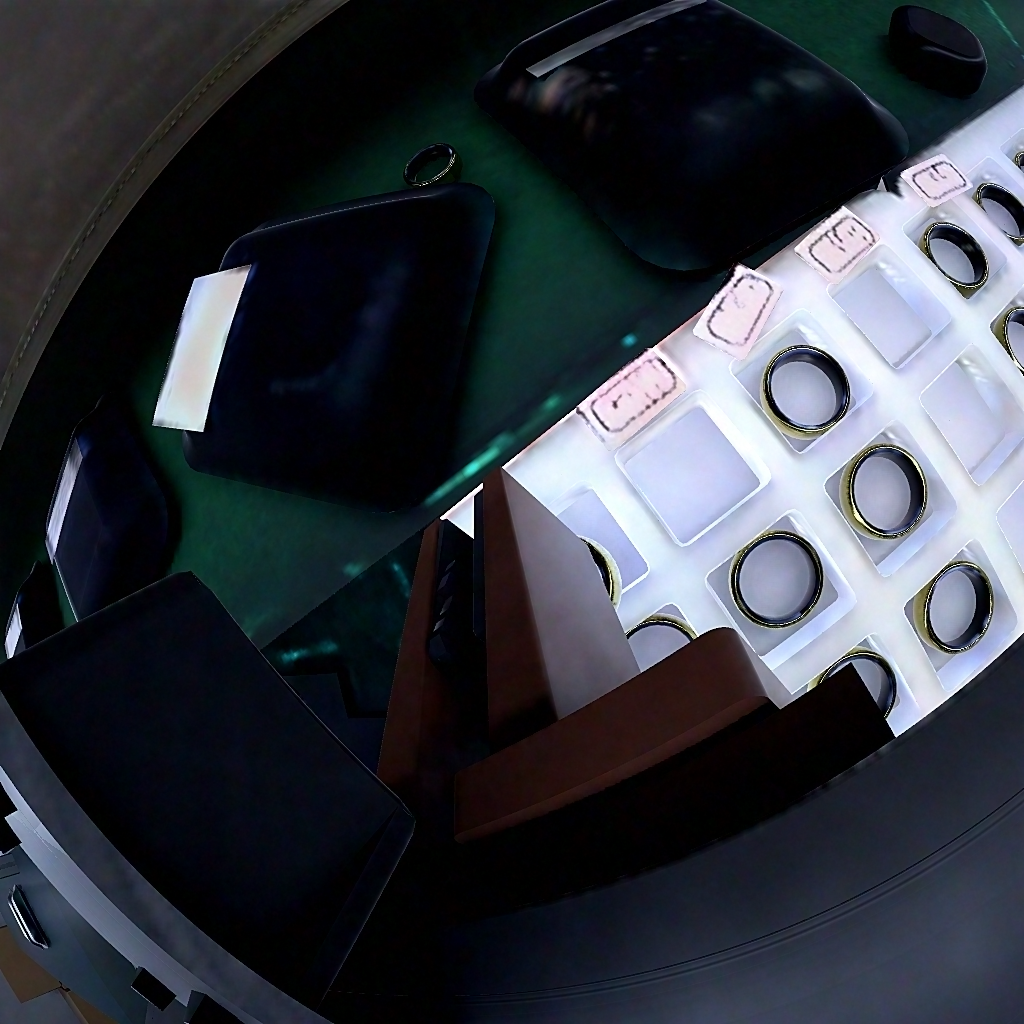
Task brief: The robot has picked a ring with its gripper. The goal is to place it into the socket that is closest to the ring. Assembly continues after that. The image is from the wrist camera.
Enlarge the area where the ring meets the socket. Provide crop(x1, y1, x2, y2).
crop(330, 480, 700, 850)
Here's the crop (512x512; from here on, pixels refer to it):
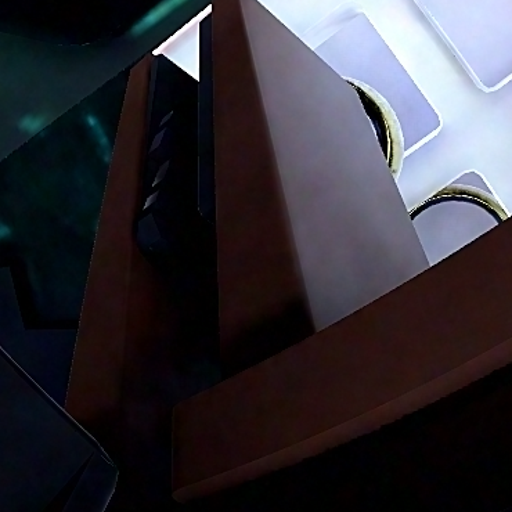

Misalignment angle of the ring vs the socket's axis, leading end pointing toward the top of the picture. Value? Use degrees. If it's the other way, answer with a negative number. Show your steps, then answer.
Leading end at [334, 148]
10 mm back along its center line: [311, 152]
If it were straight, that would be at [319, 152]
The difference has a component of 0.2 px toward the bottom of the picture
At about 6.72 px/mm, that's 0.2 / 6.72 = 0.0 mm
Its rear end leans asin(0.0 / 10) = 0° that way
Answer: 0

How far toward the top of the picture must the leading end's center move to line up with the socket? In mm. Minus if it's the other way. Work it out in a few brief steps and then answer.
Leading end at [334, 148], socket at [335, 106]
Gap along the axis ≈ 7.3 mm
Pushed straight in, it lands at [344, 145]
Its miss has a component of 38.4 px toward the bottom of the picture
Scale that way ≈ 5.81 px/mm
Offset = 38.4 / 5.81 = 6.6 mm
Answer: 6.6

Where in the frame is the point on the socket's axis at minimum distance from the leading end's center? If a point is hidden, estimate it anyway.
[325, 107]
